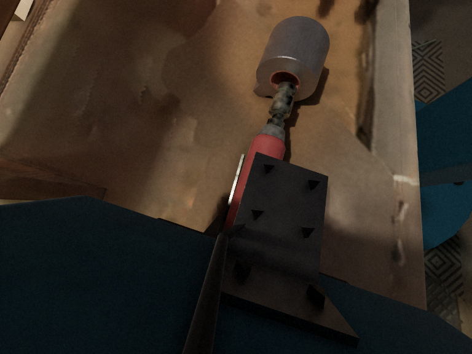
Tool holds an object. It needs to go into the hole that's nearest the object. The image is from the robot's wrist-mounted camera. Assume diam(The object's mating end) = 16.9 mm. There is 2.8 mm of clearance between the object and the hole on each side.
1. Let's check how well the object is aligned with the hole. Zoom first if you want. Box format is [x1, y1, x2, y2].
[220, 40, 330, 150]
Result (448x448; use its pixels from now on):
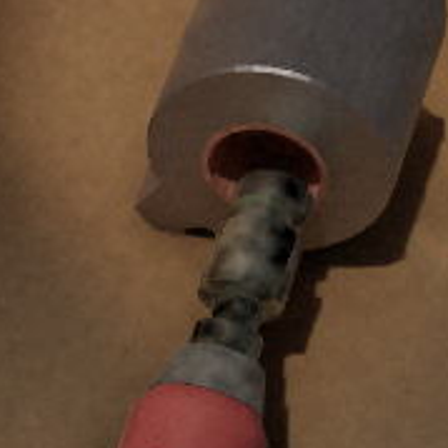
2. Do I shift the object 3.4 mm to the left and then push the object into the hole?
No. Swing the object's tail end 3.8° toward the viewer, pivoting on its leading end. Then make that move, and slide it straight in.
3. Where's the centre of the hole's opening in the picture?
[263, 173]
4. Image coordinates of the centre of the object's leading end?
[276, 189]
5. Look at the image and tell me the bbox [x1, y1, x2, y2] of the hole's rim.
[208, 130, 320, 212]
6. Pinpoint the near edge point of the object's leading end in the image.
[284, 166]
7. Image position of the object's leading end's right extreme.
[313, 199]
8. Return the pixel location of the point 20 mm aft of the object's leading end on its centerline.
[245, 283]
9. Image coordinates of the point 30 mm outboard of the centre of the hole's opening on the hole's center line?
[214, 309]
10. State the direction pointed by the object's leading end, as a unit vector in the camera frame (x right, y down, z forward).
[0.32, -0.95, 0.05]
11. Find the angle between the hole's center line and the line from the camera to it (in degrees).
53.1°
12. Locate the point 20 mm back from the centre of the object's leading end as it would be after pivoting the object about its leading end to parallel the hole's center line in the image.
[243, 279]
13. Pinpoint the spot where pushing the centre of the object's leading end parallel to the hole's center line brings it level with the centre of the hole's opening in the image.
[278, 181]
